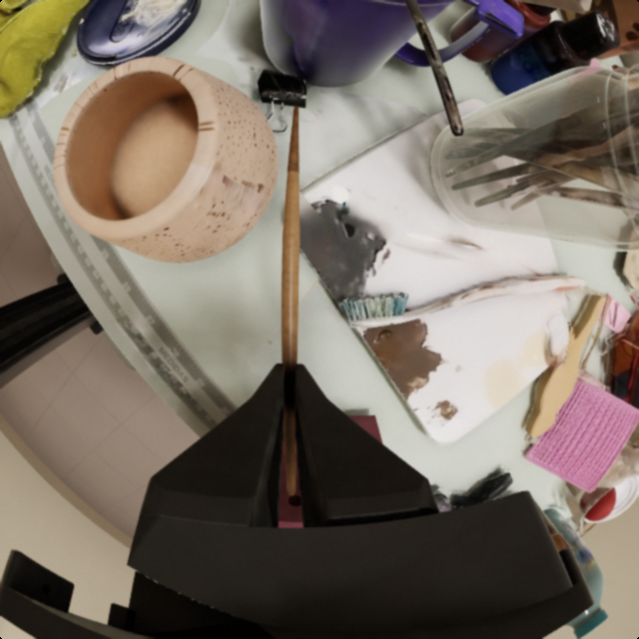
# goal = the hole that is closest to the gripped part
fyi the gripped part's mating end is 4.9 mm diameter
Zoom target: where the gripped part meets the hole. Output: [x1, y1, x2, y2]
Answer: [240, 430, 340, 530]
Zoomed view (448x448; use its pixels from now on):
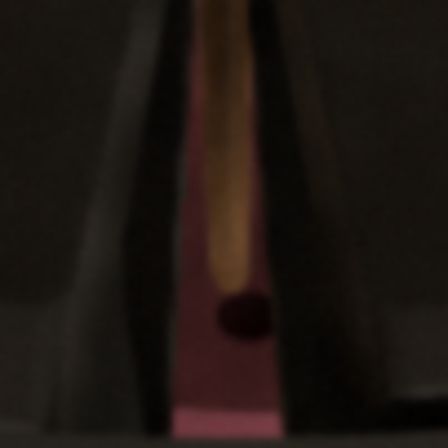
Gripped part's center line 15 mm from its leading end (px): (227, 170)
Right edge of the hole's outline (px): (282, 315)
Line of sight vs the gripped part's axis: 50.0°
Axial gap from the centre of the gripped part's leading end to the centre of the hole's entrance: 5.1 mm
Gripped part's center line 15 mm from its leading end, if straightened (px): (226, 187)
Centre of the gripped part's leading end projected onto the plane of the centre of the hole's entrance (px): (232, 315)
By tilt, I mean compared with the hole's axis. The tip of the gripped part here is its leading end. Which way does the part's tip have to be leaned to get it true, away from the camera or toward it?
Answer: Away
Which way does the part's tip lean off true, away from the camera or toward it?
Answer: Toward
